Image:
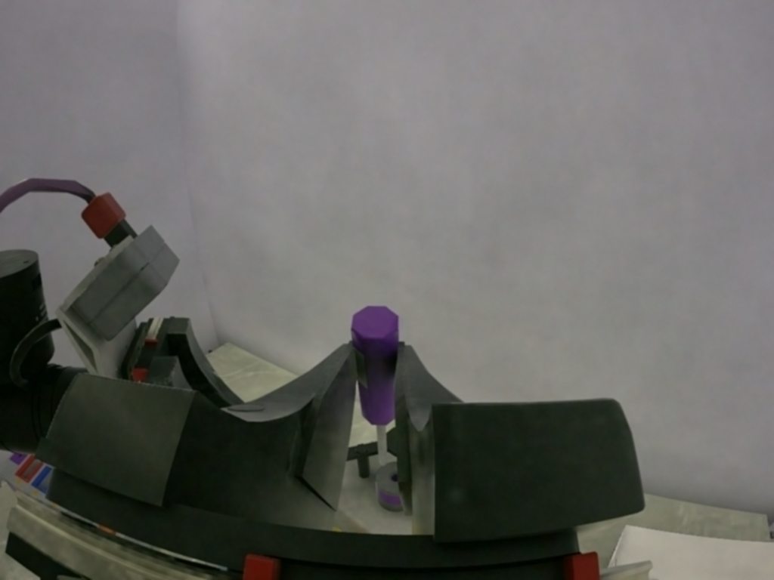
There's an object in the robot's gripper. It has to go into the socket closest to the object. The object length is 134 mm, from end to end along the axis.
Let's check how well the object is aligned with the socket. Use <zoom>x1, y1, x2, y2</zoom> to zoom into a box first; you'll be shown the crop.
<zoom>330, 410, 430, 510</zoom>
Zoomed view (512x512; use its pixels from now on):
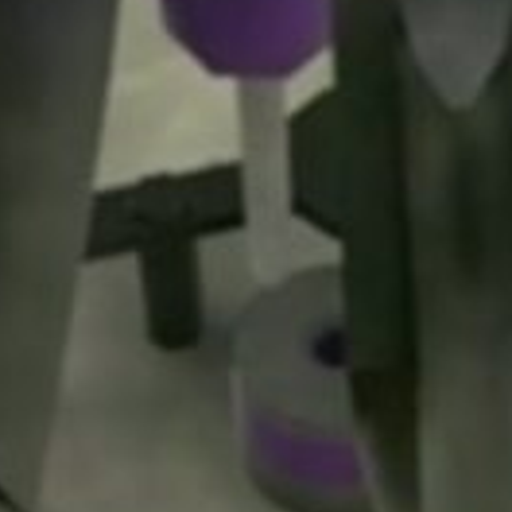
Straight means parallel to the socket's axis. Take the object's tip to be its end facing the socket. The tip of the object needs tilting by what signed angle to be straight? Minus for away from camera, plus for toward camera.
+17.7°
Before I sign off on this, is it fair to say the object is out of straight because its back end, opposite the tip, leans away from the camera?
No
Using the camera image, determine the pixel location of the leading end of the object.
(271, 276)
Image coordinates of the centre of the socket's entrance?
(338, 341)
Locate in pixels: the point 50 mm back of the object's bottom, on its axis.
(261, 99)
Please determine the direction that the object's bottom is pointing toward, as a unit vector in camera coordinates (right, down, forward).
[0.01, 0.75, 0.67]
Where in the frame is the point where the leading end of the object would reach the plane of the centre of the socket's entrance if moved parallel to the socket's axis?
(275, 348)
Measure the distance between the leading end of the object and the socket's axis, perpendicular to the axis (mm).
8.3 mm
